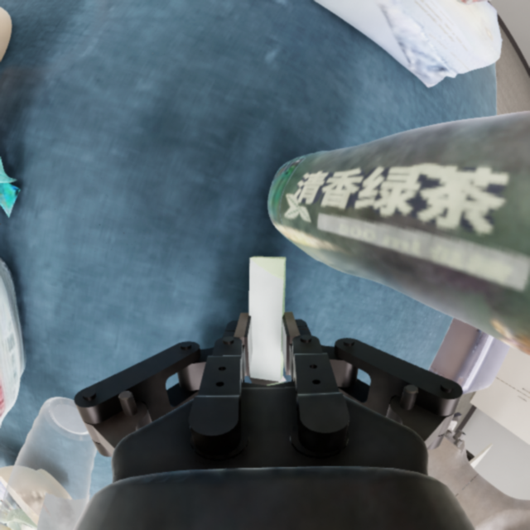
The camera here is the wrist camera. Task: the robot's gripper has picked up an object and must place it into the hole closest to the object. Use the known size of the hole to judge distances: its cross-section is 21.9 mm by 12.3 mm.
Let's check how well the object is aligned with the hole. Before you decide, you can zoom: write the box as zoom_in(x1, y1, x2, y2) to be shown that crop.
zoom_in(210, 260, 350, 400)
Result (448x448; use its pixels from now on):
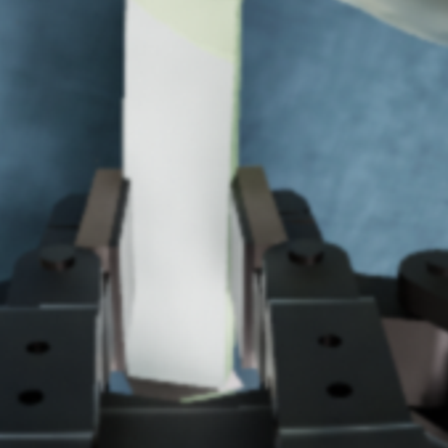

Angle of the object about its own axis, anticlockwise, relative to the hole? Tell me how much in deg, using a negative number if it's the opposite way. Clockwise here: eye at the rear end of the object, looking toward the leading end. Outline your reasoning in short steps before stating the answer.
Across its leading end, its midline runs from (134, 365) to (229, 379)
Matched to the hole, that would run from (133, 379) to (227, 365)
So it's rolled about 32° clockwise
=> -32

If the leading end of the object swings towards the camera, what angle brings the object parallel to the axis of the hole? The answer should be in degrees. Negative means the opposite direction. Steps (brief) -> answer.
If it were straight, the object would be seen about 52° from end-on
It's seen about 59° from end-on
Its rear end leans 59 - 52 = 7° further from the camera, so its leading end points nearer to the camera
=> -7

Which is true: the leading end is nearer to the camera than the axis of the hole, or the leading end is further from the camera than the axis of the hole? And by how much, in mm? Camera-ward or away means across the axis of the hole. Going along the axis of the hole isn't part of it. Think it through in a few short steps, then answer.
Leading end at (181, 372), hole at (182, 378)
Gap along the axis ≈ 3.5 mm
Pushed straight in, it lands at (180, 385)
Its miss has a component of 7.1 px nearer to the camera
Scale that way ≈ 3.04 px/mm
Offset = 7.1 / 3.04 = 2.3 mm
=> 2.3 mm nearer

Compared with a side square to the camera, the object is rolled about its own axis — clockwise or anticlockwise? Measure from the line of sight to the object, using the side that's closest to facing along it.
clockwise

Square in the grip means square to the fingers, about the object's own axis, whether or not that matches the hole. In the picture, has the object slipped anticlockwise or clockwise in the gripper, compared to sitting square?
clockwise

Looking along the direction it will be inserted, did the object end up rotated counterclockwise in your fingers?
No

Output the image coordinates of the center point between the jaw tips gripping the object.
(181, 230)

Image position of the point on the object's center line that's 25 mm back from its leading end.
(182, 258)

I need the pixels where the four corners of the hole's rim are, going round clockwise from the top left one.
(121, 369), (222, 352), (243, 386), (137, 406)

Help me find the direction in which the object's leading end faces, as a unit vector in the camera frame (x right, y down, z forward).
[-0.01, 0.99, 0.12]

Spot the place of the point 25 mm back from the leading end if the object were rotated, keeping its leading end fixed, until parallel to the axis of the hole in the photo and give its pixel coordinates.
(183, 266)

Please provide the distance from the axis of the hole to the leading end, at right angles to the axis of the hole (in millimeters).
2.3
